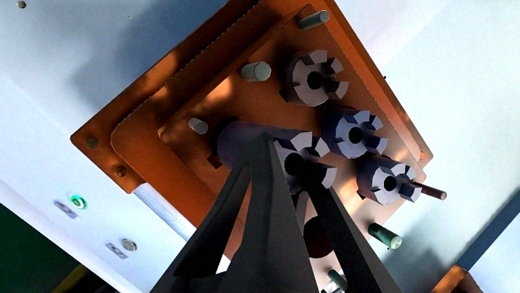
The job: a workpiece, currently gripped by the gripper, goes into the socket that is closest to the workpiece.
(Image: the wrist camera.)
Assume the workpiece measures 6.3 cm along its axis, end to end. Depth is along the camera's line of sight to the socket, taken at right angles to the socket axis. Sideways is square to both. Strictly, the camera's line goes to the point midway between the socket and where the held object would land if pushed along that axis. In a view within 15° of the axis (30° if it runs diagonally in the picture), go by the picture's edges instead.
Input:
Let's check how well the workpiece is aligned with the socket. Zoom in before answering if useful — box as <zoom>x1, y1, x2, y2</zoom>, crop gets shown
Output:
<zoom>180, 50, 350, 220</zoom>
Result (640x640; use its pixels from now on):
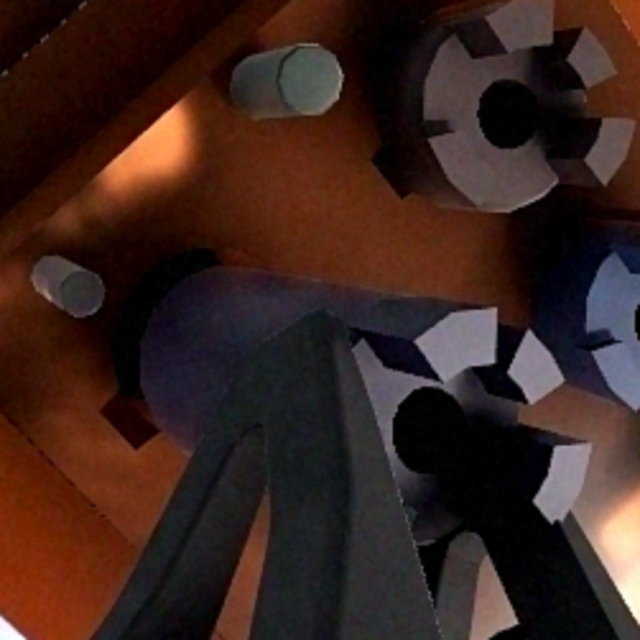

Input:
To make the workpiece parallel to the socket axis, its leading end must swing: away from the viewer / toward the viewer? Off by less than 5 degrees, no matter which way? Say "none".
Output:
Away

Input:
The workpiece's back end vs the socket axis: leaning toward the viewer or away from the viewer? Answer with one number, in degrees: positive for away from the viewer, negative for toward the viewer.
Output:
9

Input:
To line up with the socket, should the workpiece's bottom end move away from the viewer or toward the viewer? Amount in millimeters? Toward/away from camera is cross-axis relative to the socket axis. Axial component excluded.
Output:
2 mm toward

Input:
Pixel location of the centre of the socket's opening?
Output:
(199, 354)

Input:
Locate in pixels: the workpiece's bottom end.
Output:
(225, 362)

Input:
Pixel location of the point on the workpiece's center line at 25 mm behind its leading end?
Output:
(309, 389)

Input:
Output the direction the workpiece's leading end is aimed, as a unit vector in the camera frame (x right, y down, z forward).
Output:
[-0.49, -0.14, 0.86]

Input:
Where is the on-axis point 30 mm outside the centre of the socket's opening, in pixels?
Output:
(257, 388)

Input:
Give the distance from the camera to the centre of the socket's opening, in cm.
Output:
19.8 cm

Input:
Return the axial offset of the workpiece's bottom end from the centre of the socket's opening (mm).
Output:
5

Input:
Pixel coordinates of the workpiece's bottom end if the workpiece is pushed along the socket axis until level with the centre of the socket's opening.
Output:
(216, 357)

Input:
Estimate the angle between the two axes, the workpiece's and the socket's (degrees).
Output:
10
